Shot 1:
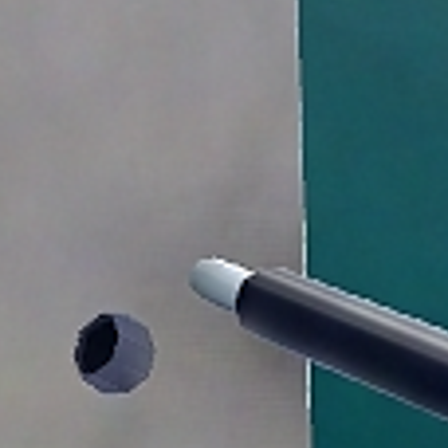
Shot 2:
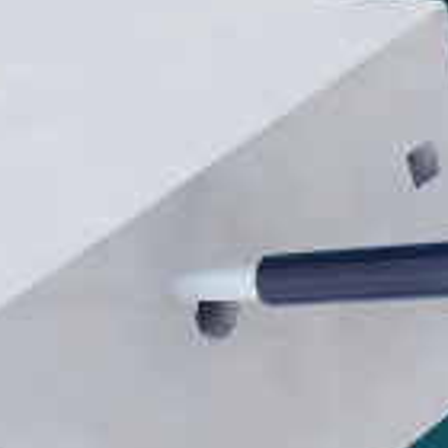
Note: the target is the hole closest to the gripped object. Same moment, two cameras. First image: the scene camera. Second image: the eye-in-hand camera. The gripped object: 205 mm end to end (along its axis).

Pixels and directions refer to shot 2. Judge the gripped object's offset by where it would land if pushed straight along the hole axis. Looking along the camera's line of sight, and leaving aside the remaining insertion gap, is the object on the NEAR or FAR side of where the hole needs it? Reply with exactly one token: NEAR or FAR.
NEAR
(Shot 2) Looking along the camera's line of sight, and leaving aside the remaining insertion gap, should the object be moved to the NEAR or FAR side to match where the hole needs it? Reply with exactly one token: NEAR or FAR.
FAR
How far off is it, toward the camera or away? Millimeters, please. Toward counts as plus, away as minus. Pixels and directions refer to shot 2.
+6.7 mm
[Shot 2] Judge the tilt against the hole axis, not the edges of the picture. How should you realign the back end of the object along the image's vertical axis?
Tilt it down
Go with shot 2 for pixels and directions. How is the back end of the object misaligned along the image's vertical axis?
Tilted up
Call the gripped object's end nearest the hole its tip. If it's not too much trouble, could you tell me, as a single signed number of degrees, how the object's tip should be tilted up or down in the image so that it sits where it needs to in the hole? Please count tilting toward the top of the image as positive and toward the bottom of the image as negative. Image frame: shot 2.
+10°
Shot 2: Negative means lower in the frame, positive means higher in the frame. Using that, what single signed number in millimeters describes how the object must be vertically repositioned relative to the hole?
-1.4 mm
